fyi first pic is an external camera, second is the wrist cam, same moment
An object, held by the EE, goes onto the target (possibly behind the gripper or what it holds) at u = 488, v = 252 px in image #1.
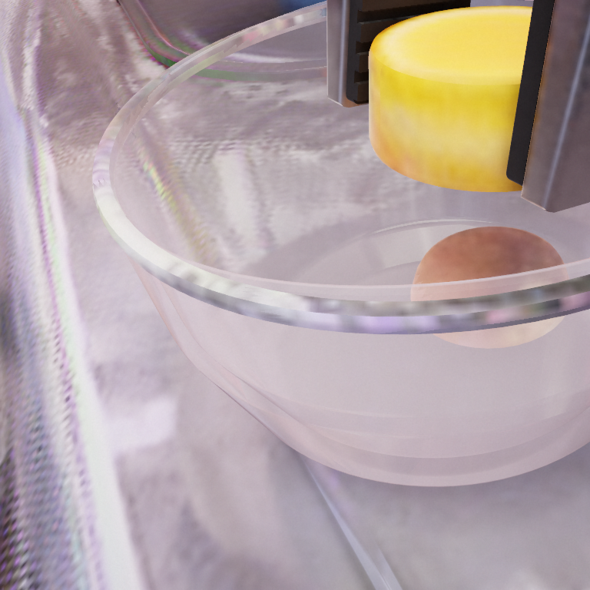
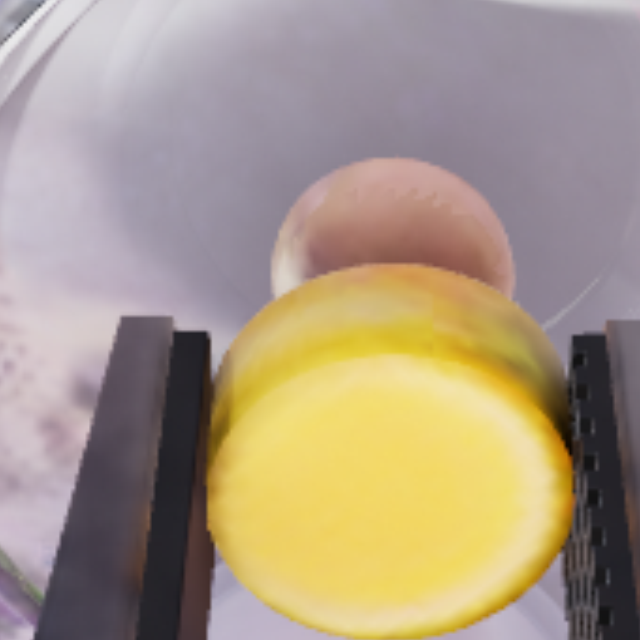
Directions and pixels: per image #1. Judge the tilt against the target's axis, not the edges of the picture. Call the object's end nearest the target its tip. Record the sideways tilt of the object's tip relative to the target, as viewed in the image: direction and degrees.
Left, 3°
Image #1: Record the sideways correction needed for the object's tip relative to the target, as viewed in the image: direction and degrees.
Right, 3°
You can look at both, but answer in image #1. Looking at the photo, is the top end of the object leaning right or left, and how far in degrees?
Right, 3°
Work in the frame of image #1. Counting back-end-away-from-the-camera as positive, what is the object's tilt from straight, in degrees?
3 degrees
